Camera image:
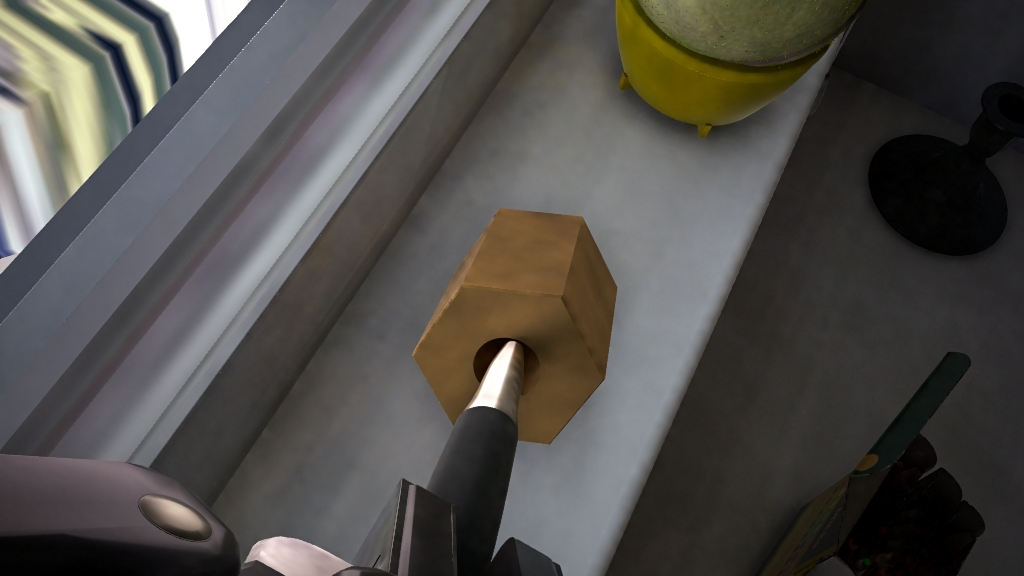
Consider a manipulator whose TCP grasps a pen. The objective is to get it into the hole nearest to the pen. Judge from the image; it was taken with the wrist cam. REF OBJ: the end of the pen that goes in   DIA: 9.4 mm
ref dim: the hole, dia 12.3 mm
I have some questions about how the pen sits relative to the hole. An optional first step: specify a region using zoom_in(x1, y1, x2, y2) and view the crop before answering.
zoom_in(420, 240, 680, 500)
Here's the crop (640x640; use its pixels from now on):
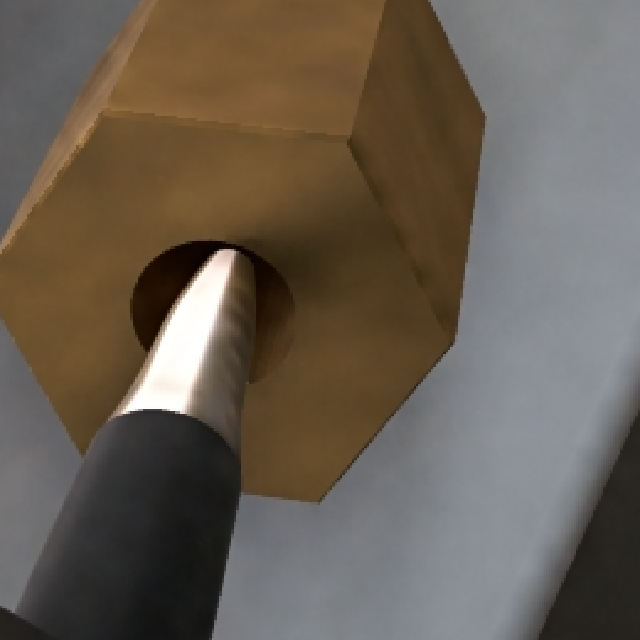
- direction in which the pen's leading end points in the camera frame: [0.18, -0.50, 0.85]
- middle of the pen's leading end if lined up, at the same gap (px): (211, 323)
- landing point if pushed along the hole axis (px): (233, 259)
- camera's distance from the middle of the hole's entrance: 17.7 cm
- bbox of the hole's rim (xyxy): [130, 240, 297, 388]
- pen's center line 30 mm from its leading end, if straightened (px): (155, 496)
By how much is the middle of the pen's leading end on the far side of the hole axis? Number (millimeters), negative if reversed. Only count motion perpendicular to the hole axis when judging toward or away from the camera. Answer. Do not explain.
-5
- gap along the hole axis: 1 mm
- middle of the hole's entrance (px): (213, 315)
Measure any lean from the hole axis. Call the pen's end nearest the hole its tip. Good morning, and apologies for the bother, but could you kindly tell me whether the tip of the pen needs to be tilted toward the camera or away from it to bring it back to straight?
Away
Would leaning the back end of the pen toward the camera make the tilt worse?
No
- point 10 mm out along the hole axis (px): (191, 384)
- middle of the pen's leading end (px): (230, 267)
